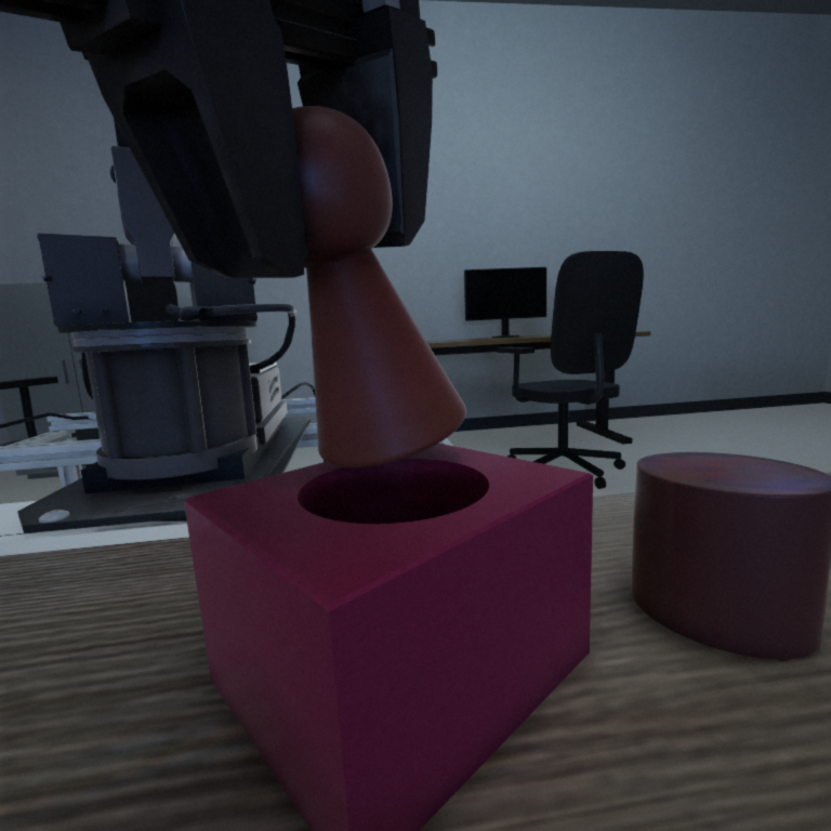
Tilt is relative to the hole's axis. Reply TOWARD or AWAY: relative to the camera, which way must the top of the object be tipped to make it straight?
AWAY

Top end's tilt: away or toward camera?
toward

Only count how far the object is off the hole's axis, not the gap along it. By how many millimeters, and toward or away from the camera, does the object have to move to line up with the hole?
20 mm toward the camera.

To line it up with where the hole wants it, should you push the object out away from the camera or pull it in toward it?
Pull in

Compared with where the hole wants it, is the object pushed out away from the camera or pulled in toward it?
Pushed out

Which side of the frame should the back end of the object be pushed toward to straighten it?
Right
